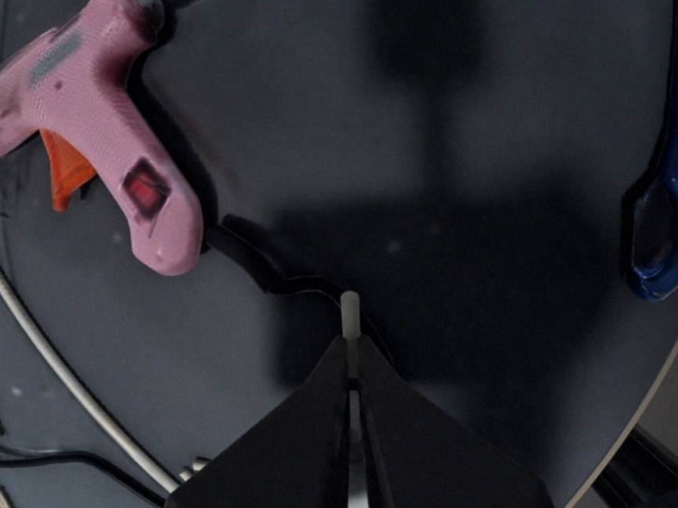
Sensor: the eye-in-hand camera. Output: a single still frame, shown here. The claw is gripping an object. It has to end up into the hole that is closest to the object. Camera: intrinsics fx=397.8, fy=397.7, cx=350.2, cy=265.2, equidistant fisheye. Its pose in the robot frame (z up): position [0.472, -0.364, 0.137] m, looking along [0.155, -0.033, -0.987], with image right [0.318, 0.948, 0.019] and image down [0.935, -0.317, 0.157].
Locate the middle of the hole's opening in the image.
[346, 435]
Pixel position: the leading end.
[353, 374]
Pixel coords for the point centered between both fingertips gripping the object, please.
[352, 351]
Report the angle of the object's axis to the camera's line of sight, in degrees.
46
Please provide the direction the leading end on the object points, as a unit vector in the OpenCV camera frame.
[0.04, 0.88, 0.47]
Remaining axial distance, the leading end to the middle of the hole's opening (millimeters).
20 mm
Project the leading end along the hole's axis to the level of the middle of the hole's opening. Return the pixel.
[346, 429]
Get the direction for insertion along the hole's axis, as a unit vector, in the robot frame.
[0.91, -0.41, 0.00]
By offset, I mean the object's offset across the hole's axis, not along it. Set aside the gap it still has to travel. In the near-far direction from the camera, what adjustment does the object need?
Move it nearer the camera.
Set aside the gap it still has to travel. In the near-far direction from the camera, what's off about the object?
It's too far from the camera.
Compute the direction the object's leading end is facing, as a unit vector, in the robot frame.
[0.91, -0.26, -0.32]
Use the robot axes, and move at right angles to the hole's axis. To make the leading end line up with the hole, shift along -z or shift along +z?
+z
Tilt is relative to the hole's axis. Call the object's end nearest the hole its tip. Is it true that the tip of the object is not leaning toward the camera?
Yes
